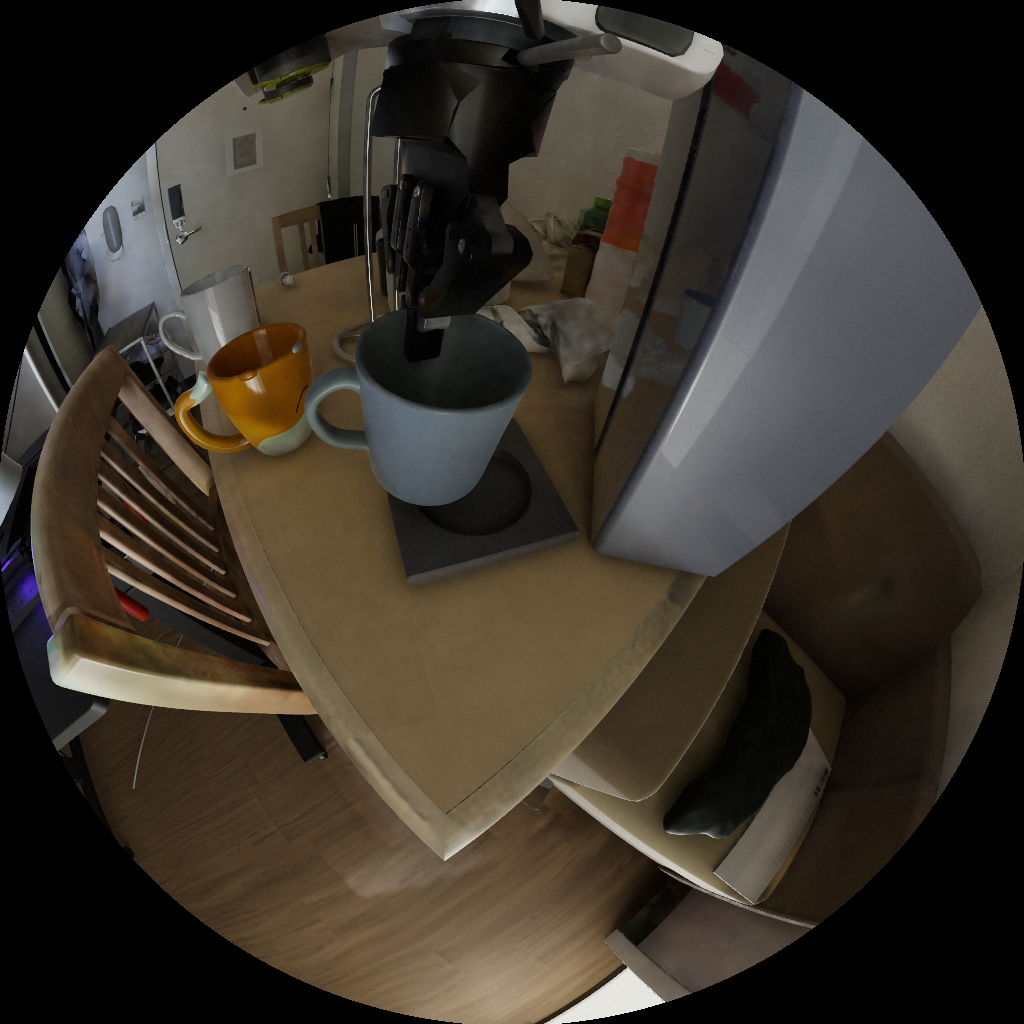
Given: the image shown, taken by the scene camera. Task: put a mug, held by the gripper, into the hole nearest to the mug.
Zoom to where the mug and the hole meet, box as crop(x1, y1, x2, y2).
crop(260, 290, 620, 650)
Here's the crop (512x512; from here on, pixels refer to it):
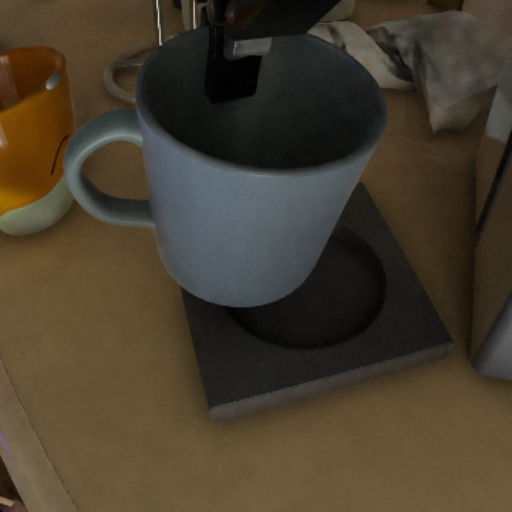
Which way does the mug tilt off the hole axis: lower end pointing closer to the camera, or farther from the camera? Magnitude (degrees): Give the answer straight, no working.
Farther, 6.7°
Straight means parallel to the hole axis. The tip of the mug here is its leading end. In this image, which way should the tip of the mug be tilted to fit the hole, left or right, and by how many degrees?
Right, 8.0 degrees
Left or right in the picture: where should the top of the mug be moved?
Left
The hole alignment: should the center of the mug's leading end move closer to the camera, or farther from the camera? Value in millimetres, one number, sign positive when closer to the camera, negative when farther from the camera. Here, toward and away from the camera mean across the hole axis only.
7.7
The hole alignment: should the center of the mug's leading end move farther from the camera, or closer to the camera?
Closer
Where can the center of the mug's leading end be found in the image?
(238, 235)
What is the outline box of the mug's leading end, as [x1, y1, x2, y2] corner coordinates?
[156, 176, 317, 307]
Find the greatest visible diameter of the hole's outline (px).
170 px
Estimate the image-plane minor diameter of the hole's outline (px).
132 px
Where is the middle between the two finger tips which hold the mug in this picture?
(224, 88)
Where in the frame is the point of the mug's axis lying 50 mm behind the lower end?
(250, 160)
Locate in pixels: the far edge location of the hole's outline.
(299, 216)
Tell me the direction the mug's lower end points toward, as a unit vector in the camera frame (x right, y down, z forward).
[-0.28, 0.47, 0.84]
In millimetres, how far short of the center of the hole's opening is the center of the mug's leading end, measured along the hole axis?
20.5 mm
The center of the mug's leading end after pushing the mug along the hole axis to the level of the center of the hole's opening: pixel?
(239, 264)
